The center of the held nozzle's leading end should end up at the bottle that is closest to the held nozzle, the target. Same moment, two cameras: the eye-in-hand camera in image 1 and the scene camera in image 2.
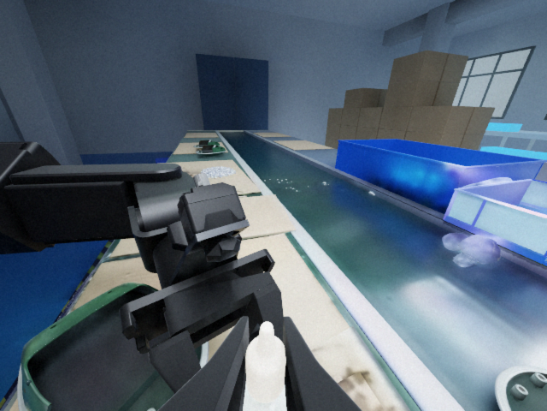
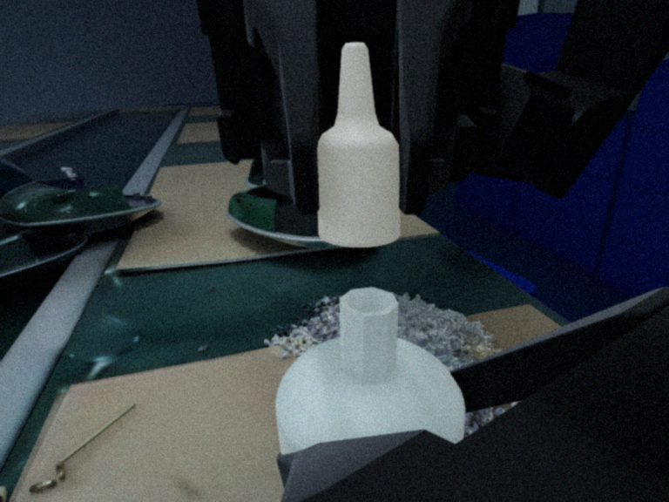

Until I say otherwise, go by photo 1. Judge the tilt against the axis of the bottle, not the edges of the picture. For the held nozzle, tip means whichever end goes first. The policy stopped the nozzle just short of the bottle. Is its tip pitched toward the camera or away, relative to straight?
Its tip is pitched away from the camera.
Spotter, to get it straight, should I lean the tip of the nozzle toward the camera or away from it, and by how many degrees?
Toward the camera, 2°
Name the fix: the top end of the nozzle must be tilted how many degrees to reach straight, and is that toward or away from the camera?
2 degrees away from the camera
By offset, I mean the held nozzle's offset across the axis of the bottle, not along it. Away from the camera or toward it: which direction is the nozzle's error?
Toward the camera.
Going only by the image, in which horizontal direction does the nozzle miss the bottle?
Rightward
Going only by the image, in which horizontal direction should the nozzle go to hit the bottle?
Leftward
